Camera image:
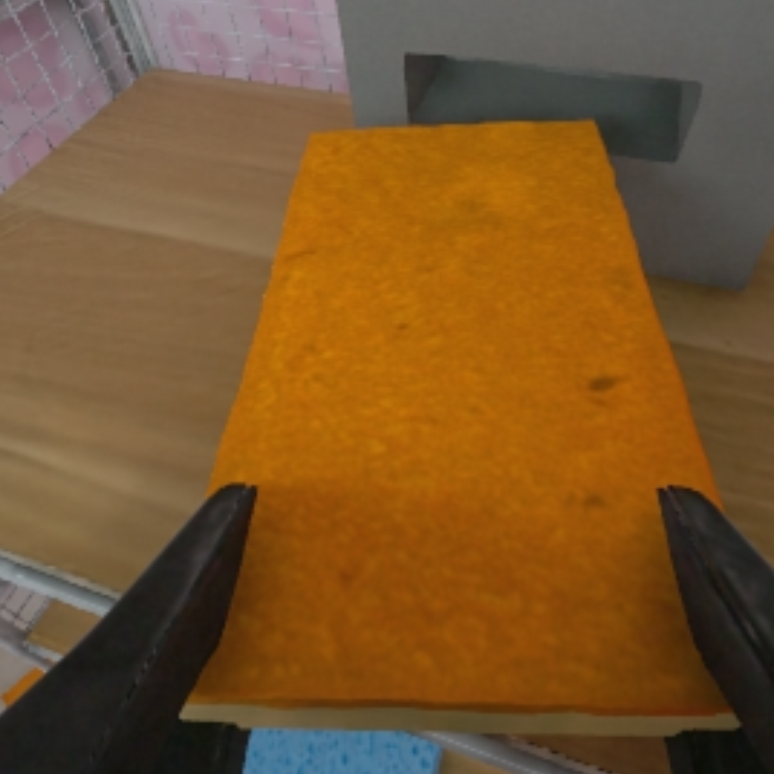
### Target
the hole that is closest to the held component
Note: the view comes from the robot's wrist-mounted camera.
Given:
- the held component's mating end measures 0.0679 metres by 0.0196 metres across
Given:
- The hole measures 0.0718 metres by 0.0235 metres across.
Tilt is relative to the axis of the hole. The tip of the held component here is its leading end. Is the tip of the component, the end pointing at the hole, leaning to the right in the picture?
No
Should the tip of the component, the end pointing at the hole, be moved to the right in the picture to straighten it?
Yes
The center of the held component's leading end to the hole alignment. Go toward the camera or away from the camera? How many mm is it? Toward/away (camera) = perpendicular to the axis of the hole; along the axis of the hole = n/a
10 mm toward
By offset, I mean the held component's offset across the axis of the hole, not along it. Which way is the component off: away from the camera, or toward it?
away
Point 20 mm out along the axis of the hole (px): [524, 155]
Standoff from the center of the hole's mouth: 17 mm
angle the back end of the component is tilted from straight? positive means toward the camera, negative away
+7.9°
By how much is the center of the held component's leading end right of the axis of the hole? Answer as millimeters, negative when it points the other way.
-16
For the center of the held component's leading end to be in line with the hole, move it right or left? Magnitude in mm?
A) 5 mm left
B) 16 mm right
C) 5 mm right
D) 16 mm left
B
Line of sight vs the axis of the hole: 34.4 degrees
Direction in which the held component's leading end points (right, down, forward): [0.02, -0.66, 0.75]
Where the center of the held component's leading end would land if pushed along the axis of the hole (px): [469, 114]
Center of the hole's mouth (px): [541, 107]
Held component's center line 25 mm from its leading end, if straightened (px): [418, 220]
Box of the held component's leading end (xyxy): [319, 116, 590, 182]
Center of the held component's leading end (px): [451, 152]
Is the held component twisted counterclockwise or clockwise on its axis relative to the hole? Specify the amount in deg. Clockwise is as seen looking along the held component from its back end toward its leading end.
0.3 degrees counterclockwise
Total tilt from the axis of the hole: 17.0 degrees
